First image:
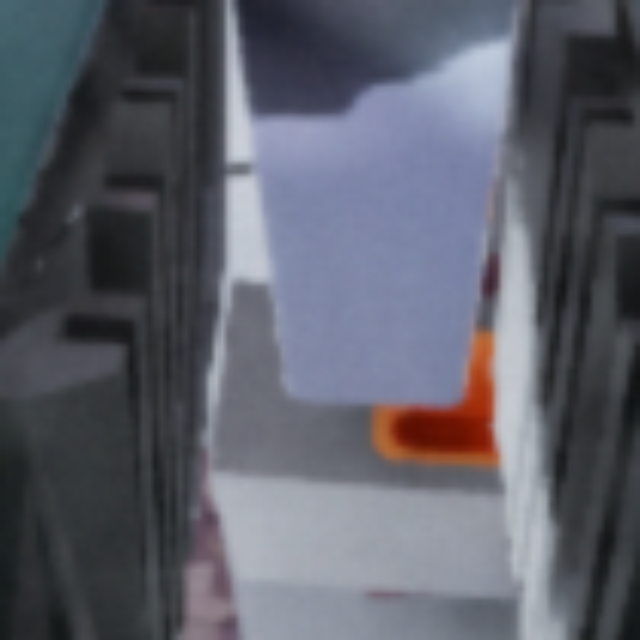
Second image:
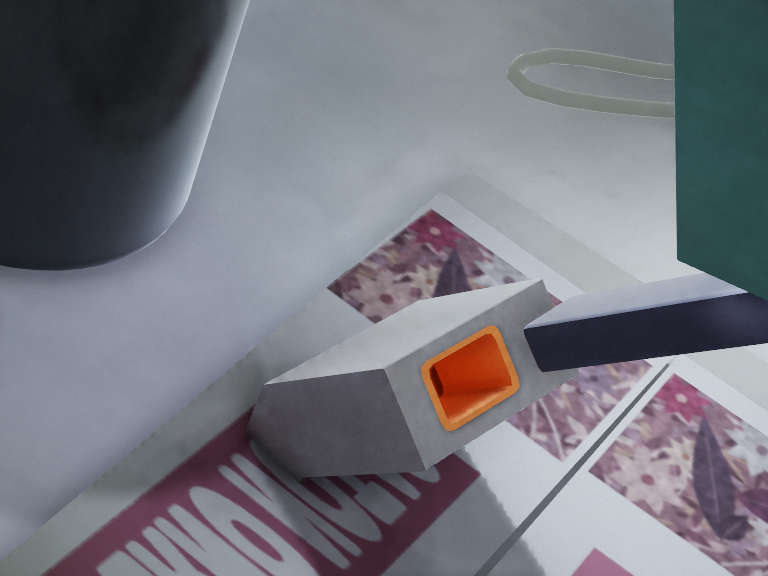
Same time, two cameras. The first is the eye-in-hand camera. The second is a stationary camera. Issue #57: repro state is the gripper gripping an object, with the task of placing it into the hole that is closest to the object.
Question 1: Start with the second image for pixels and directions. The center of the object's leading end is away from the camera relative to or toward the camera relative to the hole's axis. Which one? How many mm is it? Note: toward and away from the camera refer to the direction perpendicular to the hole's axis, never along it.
9.4 mm away

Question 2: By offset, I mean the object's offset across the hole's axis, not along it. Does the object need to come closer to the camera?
Yes.

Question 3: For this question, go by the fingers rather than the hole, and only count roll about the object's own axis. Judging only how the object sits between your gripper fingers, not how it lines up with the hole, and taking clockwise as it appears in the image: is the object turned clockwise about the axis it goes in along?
Yes

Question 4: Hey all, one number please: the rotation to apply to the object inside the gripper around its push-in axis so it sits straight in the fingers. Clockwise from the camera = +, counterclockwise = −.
-2°

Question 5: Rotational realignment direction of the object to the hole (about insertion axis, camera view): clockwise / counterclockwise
clockwise

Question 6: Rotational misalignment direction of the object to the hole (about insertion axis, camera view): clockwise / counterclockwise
counterclockwise

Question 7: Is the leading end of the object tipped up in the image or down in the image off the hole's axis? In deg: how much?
0 degrees
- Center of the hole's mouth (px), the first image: (485, 397)
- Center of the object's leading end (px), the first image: (377, 357)
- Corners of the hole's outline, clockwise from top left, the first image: (398, 335), (577, 347), (574, 460), (389, 448)
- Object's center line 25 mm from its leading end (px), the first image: (377, 236)
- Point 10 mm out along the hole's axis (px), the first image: (492, 361)
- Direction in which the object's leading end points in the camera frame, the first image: [0.00, 0.51, 0.86]
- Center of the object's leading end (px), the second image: (556, 334)
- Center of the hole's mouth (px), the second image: (471, 377)
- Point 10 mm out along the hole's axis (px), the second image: (503, 373)
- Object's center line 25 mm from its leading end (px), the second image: (647, 320)
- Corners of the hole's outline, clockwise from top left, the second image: (426, 368), (491, 330), (514, 386), (450, 425)
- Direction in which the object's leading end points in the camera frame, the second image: [-0.58, 0.13, 0.80]
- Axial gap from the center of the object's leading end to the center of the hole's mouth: 16.1 mm
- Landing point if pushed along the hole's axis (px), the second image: (503, 341)
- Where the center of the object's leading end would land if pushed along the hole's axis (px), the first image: (375, 416)

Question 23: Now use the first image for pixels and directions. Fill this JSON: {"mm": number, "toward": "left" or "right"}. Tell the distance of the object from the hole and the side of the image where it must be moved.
{"mm": 10.7, "toward": "right"}

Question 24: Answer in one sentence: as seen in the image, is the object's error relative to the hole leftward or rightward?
Its error is leftward.
